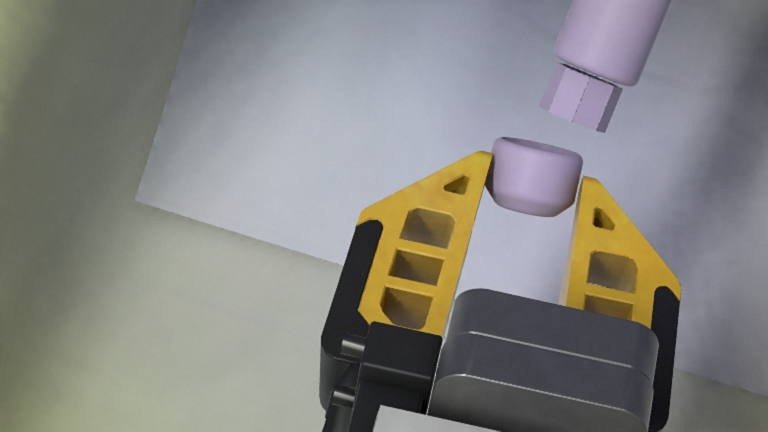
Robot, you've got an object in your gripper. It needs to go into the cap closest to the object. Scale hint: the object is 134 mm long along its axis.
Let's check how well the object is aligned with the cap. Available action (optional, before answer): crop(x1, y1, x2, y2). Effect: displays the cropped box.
crop(450, 0, 680, 230)
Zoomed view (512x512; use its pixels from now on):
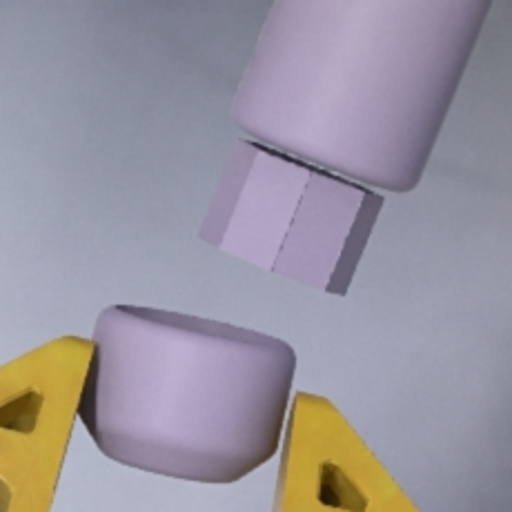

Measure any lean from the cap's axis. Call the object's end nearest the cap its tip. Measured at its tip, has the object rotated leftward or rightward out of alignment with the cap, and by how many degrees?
Leftward, 10°

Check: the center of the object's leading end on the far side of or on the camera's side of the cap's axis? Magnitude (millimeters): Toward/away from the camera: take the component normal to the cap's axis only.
Hard to tell from this view: probably between 0.0 mm and 13.0 mm to the far side. A closer look or another angle would help.
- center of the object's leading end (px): (270, 266)
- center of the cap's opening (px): (199, 325)
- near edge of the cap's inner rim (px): (197, 332)
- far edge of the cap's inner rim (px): (201, 318)
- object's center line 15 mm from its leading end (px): (324, 135)
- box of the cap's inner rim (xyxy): [114, 305, 284, 345]
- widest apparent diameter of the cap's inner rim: 174 px
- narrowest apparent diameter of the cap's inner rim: 14 px
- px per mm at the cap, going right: 9.5
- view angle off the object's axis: 86°
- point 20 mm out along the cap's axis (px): (240, 139)
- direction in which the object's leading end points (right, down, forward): [-0.37, 0.92, 0.12]
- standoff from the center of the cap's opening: 7.0 mm
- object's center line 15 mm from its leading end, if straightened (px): (301, 128)
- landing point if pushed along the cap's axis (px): (256, 330)
